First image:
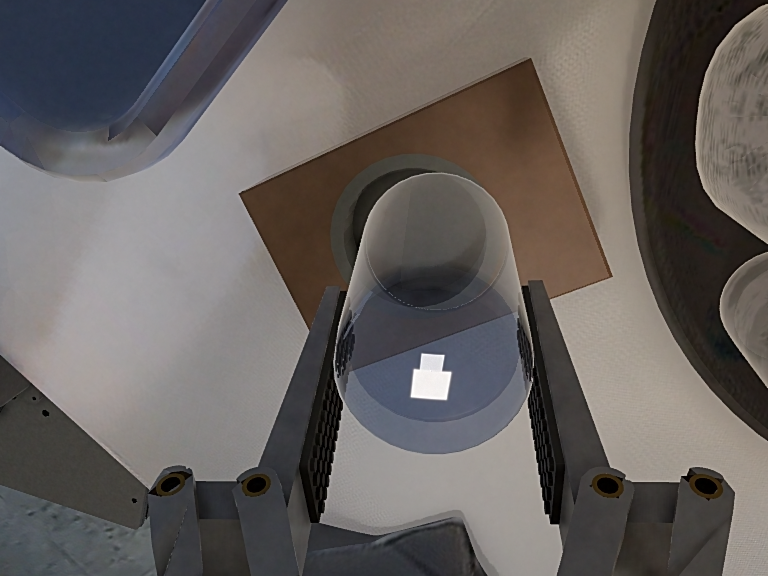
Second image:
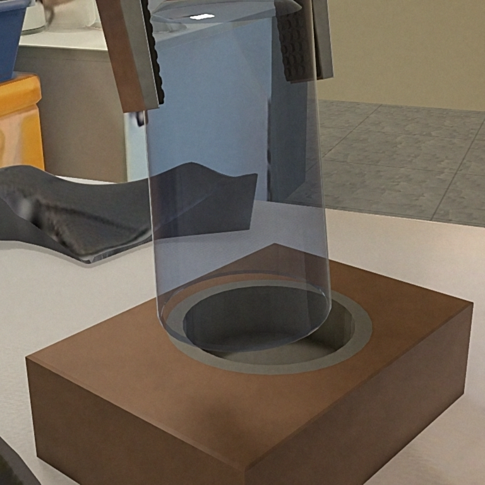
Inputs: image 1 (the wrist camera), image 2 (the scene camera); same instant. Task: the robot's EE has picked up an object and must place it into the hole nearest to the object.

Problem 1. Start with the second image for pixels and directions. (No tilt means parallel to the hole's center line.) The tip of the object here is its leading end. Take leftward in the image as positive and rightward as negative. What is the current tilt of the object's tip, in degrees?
-3°
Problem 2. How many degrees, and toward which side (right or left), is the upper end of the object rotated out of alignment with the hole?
3° to the left
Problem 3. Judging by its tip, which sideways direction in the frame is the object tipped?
Right
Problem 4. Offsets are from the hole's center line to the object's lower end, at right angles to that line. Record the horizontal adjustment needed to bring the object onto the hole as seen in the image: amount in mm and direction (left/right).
8.9 mm right
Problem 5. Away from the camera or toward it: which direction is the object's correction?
Away from the camera.
